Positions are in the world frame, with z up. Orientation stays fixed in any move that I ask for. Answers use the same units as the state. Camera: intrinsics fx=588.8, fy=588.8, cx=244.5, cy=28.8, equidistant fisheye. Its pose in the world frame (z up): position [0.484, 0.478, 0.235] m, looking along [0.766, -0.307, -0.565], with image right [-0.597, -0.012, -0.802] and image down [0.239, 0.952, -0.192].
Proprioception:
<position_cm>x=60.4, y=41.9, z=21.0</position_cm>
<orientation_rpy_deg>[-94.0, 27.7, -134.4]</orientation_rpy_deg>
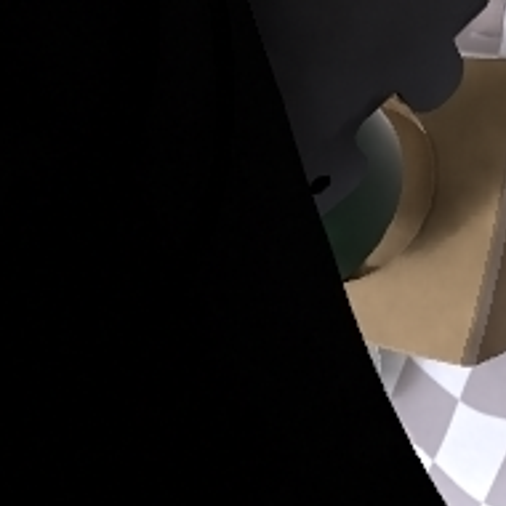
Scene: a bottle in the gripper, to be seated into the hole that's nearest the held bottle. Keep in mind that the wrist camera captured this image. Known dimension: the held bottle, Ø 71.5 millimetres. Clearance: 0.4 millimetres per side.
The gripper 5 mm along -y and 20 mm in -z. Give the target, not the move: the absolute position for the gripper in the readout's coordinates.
x=60.4, y=41.4, z=19.0
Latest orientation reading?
[-94.0, 27.7, -134.4]
